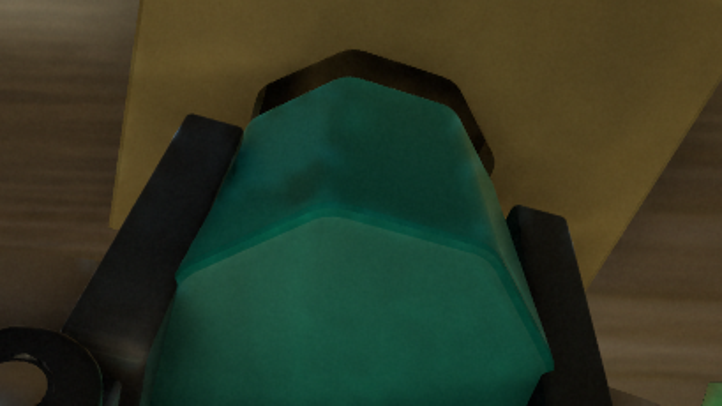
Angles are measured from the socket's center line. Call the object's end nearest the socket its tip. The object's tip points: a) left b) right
a

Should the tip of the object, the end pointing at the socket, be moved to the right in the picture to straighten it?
Yes

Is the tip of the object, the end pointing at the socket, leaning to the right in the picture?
No

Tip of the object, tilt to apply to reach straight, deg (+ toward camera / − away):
8°

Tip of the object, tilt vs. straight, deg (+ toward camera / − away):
-8°

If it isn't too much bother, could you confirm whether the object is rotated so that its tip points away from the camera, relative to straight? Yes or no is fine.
Yes
